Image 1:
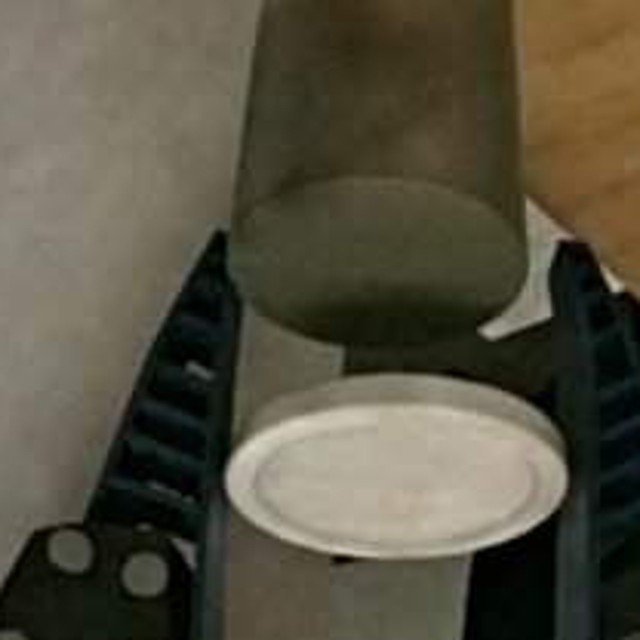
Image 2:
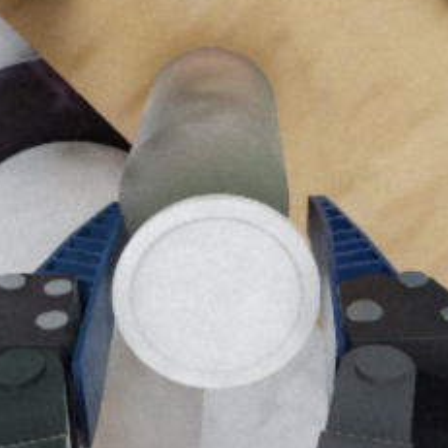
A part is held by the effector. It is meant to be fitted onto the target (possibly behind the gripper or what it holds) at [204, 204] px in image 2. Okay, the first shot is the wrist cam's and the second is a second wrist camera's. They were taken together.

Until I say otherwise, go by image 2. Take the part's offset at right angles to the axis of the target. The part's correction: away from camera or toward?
Toward the camera.
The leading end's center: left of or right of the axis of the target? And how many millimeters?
Right, 4 mm
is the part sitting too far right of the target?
yes
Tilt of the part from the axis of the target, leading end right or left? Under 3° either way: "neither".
neither
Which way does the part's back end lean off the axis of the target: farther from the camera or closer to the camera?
Closer
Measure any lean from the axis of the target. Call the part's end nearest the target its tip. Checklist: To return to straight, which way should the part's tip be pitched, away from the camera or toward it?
The tip should be pitched 4° toward the camera.
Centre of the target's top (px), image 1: [377, 275]
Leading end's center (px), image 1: [397, 460]
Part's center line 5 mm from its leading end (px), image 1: [396, 495]
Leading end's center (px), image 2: [217, 289]
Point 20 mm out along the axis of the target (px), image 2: [201, 243]
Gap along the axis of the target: 21 mm
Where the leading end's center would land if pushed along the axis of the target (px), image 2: [218, 244]
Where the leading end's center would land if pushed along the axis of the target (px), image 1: [398, 318]
